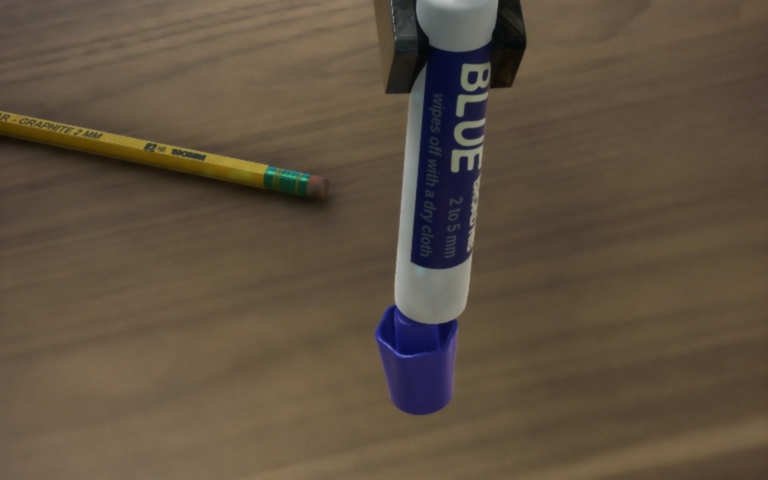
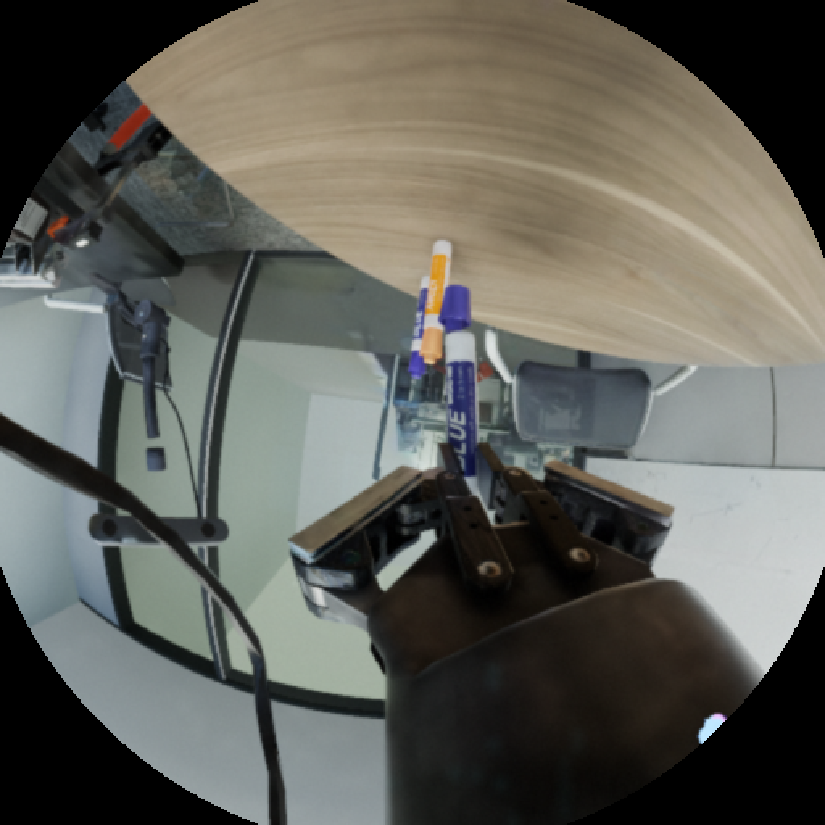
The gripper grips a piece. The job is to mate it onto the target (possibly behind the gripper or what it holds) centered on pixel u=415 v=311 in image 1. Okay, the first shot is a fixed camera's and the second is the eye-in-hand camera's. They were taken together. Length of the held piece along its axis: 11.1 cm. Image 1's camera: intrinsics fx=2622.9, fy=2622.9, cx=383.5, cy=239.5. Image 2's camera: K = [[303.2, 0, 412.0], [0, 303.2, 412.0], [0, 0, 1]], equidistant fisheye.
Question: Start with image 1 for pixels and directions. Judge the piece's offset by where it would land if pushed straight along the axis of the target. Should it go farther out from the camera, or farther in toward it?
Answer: Farther in toward the camera, 1.3 mm.
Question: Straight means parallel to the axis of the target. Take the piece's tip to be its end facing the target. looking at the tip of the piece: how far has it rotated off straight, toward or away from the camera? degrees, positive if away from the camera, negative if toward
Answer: -4°
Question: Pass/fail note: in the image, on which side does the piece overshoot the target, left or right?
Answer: Right
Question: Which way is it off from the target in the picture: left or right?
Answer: Right
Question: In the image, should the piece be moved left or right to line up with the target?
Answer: Left
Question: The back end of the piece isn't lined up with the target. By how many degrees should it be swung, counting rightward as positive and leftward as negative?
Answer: -7°
